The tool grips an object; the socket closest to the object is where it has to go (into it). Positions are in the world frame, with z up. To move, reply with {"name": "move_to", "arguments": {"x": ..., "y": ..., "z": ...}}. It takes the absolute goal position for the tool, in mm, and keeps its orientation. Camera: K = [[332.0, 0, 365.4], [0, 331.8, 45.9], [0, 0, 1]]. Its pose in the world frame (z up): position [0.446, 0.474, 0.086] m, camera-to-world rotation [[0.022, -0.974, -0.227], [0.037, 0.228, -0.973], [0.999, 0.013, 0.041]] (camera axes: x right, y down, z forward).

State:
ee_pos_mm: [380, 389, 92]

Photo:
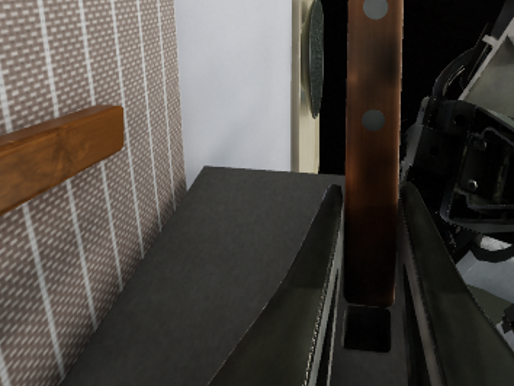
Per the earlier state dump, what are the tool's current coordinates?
[380, 389, 92]
